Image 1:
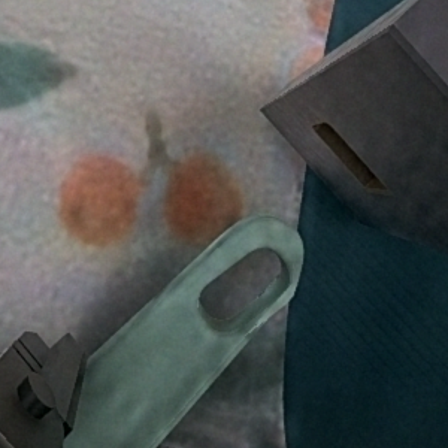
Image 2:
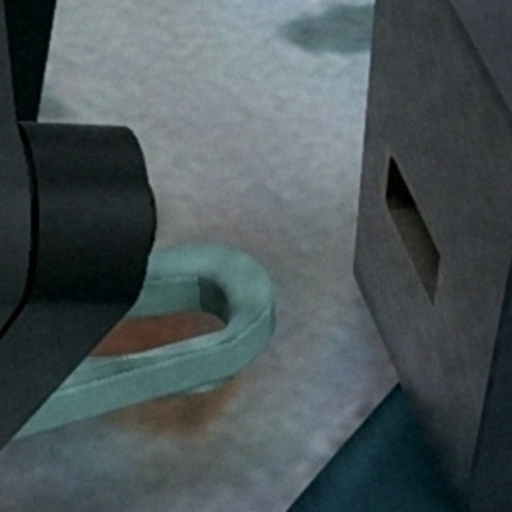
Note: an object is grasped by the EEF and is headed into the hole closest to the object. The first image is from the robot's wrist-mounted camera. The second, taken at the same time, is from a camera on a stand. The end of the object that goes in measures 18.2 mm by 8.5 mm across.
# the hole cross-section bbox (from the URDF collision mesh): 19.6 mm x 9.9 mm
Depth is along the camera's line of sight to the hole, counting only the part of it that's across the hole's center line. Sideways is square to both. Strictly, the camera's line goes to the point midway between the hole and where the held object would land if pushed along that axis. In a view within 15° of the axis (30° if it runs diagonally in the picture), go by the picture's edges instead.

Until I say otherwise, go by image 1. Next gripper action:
Shift the object 2.1 mm toward the top of the picture and 4.5 mm nearer to the camera. Then slide it straight in.
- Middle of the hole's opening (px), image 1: (347, 156)
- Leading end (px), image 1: (291, 226)
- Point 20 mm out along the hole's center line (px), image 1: (284, 218)
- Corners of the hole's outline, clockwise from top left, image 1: (310, 126), (327, 121), (388, 190), (364, 186)
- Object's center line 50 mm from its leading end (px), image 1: (120, 398)
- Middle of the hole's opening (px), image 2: (411, 227)
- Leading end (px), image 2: (272, 294)
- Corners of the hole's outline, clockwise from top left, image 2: (390, 149), (440, 255), (433, 307), (384, 202)
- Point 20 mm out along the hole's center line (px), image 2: (263, 256)
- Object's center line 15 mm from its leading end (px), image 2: (158, 320)
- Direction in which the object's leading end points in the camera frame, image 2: [0.94, -0.24, 0.26]
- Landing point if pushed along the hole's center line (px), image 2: (417, 265)
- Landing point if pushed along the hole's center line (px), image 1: (349, 167)
